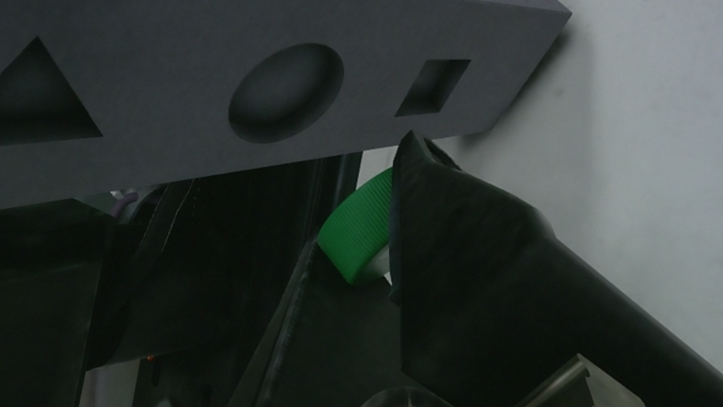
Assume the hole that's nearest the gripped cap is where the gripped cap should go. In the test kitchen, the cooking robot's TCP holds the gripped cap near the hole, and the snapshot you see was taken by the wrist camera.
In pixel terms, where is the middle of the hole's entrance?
x=289, y=96
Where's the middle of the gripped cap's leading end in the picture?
x=371, y=203
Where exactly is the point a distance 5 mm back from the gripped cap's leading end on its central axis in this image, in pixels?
x=385, y=220
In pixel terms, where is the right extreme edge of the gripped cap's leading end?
x=422, y=163
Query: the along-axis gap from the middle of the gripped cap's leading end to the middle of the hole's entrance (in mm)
41.2 mm
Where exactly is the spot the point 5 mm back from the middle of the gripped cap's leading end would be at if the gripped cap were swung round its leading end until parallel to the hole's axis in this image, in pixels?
x=384, y=219
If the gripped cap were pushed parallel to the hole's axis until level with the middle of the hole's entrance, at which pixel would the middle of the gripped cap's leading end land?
x=280, y=89
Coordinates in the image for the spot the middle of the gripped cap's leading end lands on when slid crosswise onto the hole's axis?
x=379, y=208
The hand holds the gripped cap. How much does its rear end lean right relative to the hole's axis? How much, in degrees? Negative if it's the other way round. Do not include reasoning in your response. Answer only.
0
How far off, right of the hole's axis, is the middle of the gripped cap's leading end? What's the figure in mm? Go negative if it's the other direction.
-0.8
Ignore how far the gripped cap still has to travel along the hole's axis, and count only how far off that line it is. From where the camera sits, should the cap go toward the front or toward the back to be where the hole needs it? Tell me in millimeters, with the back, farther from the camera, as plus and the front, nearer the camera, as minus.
+4.5 mm
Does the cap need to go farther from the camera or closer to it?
Farther from the camera, by 4.5 mm.
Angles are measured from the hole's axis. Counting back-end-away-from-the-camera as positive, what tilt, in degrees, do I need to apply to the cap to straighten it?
-7 degrees
